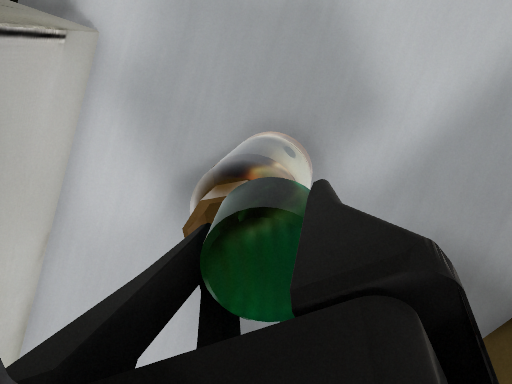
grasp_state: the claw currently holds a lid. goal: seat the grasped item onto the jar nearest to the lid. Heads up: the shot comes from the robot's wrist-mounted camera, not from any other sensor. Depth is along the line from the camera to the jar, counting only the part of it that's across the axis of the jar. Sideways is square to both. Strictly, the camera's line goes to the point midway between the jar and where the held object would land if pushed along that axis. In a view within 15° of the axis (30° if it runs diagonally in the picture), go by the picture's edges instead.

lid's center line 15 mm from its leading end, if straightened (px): [264, 250]
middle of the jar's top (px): [227, 239]
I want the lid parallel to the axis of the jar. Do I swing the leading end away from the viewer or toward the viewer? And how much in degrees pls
4° away
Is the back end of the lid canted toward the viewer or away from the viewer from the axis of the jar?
away
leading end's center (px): [273, 230]
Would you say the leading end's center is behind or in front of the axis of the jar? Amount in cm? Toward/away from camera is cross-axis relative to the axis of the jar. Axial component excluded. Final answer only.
1.08 cm in front
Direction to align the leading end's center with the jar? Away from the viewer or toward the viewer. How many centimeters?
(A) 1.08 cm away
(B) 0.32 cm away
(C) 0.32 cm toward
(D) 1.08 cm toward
A
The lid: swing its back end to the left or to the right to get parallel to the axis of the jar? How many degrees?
5° left
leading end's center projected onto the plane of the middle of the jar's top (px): [275, 225]
